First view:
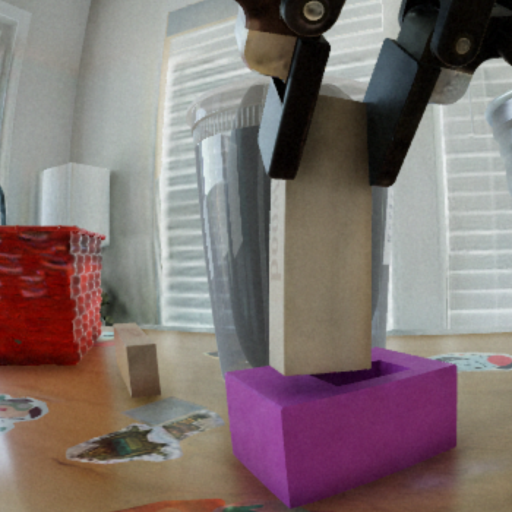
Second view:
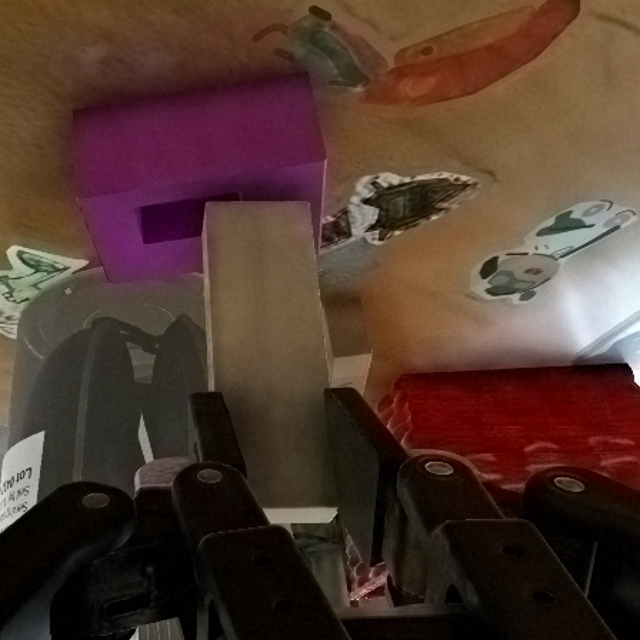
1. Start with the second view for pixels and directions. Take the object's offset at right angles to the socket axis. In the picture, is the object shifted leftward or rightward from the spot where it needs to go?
It's shifted rightward.

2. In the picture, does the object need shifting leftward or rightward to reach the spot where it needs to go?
It needs shifting leftward.

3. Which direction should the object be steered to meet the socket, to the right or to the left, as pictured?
It should be steered to the left.

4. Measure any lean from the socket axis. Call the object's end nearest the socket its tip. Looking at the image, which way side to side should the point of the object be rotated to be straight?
Left

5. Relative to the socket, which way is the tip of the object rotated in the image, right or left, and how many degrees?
Right, 3.6 degrees

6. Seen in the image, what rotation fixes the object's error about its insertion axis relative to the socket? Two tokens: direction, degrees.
anticlockwise 8.9

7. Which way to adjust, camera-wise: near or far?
Far.
